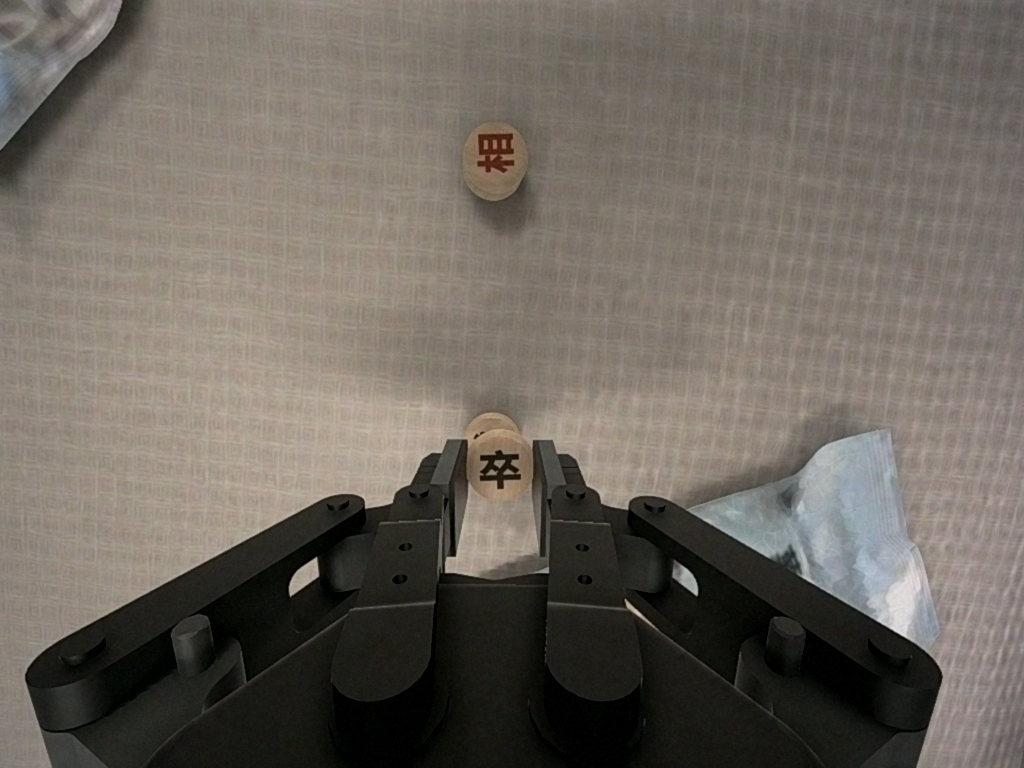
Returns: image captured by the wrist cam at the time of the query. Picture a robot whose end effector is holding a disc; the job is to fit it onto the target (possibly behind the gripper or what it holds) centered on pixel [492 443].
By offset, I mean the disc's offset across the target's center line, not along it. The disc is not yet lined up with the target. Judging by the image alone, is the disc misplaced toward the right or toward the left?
Toward the right
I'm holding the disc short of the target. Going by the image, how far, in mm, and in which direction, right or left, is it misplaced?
3.4 mm, right
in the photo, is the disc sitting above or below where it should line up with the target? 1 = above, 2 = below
1
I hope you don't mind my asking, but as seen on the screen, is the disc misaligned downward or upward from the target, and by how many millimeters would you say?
Upward, 2.4 mm
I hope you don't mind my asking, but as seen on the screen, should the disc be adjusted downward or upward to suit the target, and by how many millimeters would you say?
Downward, 2.4 mm
